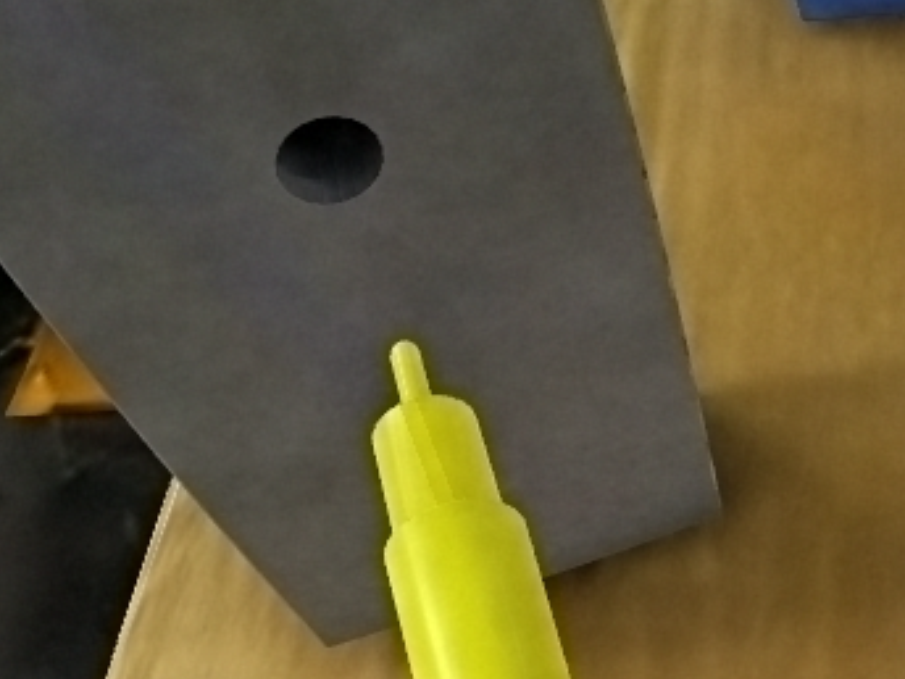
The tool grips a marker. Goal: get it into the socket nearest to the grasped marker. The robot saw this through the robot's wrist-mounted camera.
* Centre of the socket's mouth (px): [329, 161]
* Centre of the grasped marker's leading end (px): [402, 344]
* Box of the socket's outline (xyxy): [275, 116, 383, 204]
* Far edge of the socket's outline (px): [338, 203]
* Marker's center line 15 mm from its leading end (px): [438, 483]
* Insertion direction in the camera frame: [-0.19, -0.69, 0.69]
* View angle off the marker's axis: 47°
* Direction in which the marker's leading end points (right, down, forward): [-0.21, -0.69, 0.69]
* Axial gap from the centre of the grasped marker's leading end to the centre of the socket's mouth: 22.8 mm
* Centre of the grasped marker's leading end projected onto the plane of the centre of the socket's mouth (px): [365, 180]
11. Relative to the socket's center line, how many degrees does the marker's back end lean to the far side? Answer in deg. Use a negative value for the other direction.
0
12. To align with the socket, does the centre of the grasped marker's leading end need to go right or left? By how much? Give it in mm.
3.0 mm left
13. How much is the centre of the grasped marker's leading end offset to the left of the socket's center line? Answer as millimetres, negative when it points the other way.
-3.0
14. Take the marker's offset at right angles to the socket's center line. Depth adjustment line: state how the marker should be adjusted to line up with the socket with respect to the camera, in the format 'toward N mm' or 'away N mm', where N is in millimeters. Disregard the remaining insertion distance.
toward 3.3 mm
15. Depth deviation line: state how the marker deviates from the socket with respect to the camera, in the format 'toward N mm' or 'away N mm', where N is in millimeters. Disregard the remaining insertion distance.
away 3.3 mm
